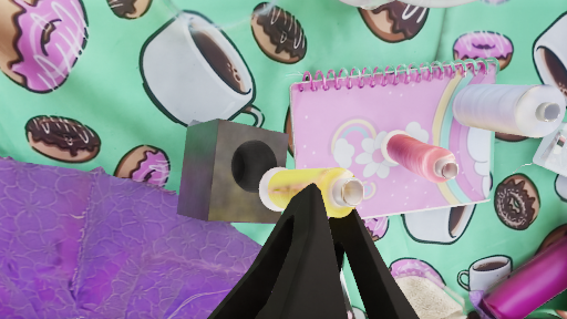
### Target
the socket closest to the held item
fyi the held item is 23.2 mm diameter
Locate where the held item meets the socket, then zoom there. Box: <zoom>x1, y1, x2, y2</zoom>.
<zoom>190, 70, 420, 300</zoom>
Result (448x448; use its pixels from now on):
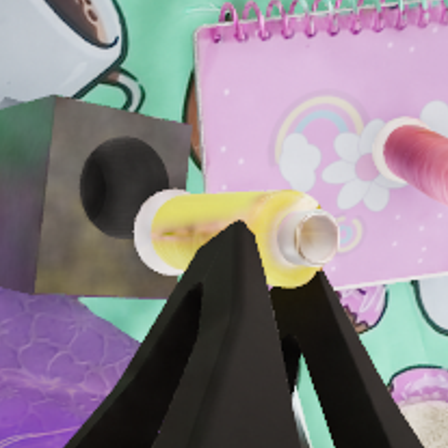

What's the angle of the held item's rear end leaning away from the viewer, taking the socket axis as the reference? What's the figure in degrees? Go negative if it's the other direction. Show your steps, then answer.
If it were straight, the held item would be seen about 36° from end-on
It's seen about 25° from end-on
Its rear end leans 36 - 25 = 11° toward the viewer, so its leading end points away from the viewer
Final answer: -11

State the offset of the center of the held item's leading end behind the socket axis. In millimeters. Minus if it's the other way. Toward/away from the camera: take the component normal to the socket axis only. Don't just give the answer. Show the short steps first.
Leading end at [172, 231], socket at [126, 187]
Gap along the axis ≈ 3.5 mm
Pushed straight in, it lands at [165, 231]
Its miss has a component of 39.7 px away from the viewer
Scale that way ≈ 3.15 px/mm
Offset = 39.7 / 3.15 = 12.6 mm
Final answer: 12.6

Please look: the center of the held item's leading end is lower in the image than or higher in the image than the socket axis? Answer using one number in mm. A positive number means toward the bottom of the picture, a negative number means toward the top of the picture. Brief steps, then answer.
Leading end at [172, 231], socket at [126, 187]
Gap along the axis ≈ 3.5 mm
Pushed straight in, it lands at [165, 231]
Its miss has a component of 43.2 px toward the bottom of the picture
Scale that way ≈ 3.76 px/mm
Offset = 43.2 / 3.76 = 11.5 mm
Final answer: 11.5

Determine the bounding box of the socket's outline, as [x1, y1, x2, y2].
[79, 136, 169, 239]

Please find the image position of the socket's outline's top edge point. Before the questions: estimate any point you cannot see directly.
[127, 135]

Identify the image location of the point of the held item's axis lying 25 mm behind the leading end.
[218, 234]

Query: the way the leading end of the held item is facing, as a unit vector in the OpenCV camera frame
[-0.44, 0.05, 0.90]

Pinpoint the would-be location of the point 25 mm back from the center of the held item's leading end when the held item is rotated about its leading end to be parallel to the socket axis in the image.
[234, 235]

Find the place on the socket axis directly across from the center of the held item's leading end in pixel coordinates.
[133, 187]
